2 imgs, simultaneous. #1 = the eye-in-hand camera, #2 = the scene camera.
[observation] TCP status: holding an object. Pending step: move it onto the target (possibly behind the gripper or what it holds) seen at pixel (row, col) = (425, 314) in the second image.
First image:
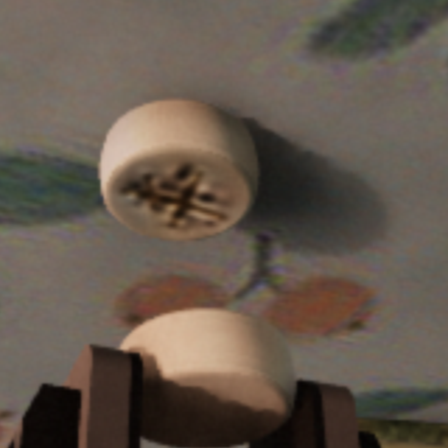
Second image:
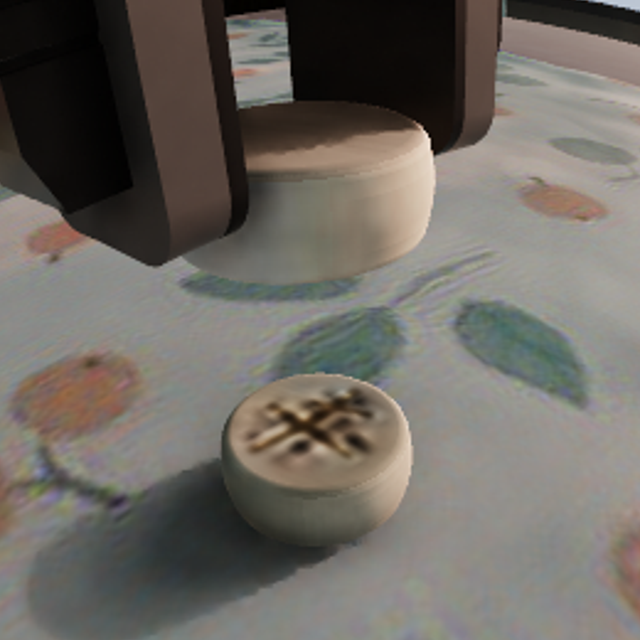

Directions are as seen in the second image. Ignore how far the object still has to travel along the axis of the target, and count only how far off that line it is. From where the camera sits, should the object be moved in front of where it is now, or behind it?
behind

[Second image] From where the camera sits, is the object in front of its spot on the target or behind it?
in front
